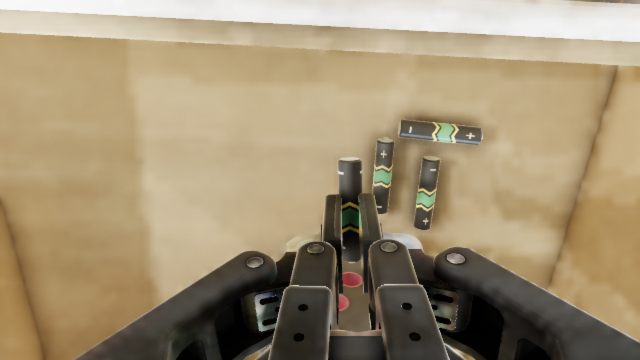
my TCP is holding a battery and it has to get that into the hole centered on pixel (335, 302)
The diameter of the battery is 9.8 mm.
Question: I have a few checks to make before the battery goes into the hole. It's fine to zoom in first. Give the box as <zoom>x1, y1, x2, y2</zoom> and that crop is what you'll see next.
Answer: <zoom>250, 150, 460, 360</zoom>
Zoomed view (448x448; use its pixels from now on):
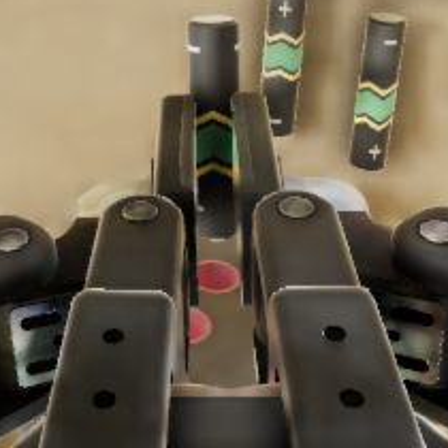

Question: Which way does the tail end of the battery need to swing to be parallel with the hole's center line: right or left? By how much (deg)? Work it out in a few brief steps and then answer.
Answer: Leading end at (217, 237)
30 mm back along its center line: (214, 89)
If it were straight, that would be at (228, 98)
The difference has a component of 15.4 px left
At about 5.39 px/mm, that's 15.4 / 5.39 = 2.9 mm
Its tail end leans asin(2.9 / 30) = 6° that way, so its leading end points right
=> 6 deg right

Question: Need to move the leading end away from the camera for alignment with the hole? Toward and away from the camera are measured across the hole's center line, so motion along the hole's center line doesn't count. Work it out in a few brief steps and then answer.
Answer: Leading end at (217, 237), hole at (182, 324)
Gap along the axis ≈ 26.0 mm
Pushed straight in, it lands at (208, 344)
Its miss has a component of 17.1 px toward the camera
Scale that way ≈ 3.14 px/mm
Offset = 17.1 / 3.14 = 5.4 mm
=> Yes

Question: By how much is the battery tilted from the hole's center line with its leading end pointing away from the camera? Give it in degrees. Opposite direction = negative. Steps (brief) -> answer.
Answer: If it were straight, the battery would be seen about 57° from end-on
It's seen about 66° from end-on
Its tail end leans 66 - 57 = 9° away from the camera, so its leading end points toward the camera
=> -9
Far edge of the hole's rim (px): (184, 308)
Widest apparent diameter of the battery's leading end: 43 px
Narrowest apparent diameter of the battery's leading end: 18 px
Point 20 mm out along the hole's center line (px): (187, 245)
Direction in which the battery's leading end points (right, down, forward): [0.04, 0.98, 0.21]
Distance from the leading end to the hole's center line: 7.9 mm
